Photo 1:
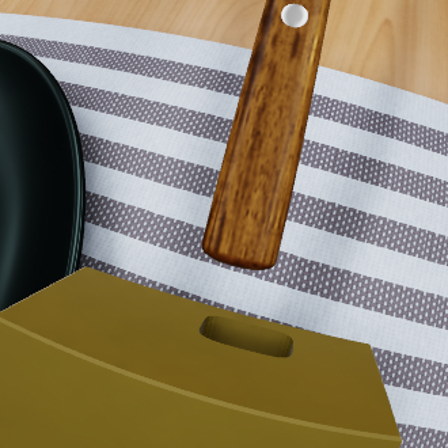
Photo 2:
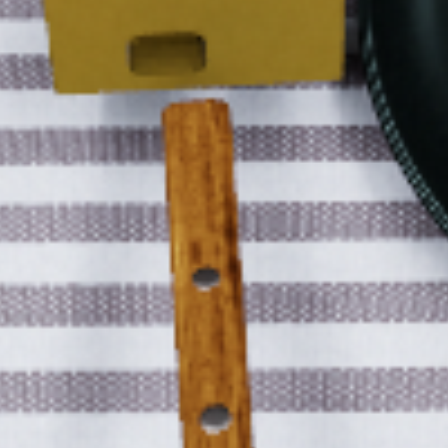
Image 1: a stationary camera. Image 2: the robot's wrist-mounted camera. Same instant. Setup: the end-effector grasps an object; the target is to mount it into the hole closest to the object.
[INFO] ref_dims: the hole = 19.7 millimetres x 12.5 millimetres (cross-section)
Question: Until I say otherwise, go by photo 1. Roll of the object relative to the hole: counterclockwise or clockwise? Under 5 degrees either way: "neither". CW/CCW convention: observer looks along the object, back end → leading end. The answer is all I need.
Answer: neither
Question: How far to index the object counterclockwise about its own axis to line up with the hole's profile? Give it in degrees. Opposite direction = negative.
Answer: -3
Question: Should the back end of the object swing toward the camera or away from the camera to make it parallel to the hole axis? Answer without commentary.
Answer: Toward
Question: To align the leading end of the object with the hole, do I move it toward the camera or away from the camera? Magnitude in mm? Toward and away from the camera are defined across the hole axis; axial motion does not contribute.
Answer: Toward, 9.0 mm
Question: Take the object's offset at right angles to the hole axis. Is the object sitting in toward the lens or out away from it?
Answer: out
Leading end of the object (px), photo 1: [236, 266]
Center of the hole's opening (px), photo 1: [247, 335]
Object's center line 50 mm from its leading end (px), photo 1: [286, 50]
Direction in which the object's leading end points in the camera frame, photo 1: [-0.23, 0.97, 0.00]
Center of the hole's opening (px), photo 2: [166, 54]
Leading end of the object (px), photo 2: [195, 108]
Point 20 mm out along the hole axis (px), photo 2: [167, 101]
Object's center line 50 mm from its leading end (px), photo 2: [207, 267]
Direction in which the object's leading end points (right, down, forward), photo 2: [-0.05, -0.66, 0.75]
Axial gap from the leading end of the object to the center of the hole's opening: 11.5 mm
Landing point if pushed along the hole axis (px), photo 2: [194, 82]
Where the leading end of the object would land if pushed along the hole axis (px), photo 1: [225, 312]
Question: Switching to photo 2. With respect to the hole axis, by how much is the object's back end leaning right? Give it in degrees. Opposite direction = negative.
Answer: 1
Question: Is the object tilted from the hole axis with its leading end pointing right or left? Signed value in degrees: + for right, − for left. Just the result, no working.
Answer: -1
